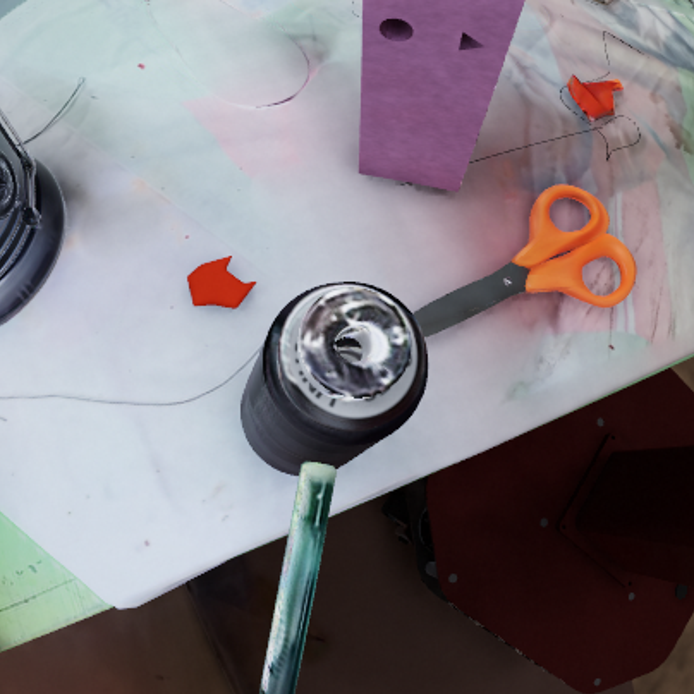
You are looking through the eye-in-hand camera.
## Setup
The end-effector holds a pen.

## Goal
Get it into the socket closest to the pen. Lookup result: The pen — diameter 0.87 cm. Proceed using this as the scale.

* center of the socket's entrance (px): (396, 30)
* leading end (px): (319, 464)
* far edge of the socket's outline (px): (394, 41)
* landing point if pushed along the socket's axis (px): (397, 36)
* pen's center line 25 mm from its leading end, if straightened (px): (300, 565)

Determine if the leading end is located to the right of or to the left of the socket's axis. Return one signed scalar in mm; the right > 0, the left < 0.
1

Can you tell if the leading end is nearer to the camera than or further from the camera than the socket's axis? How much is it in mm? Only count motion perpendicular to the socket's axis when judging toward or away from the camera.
3 mm further

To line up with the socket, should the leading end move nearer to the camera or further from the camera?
nearer

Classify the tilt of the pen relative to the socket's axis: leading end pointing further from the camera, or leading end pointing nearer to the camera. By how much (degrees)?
0.2° further

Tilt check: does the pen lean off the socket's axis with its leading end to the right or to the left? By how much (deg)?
0.5° left
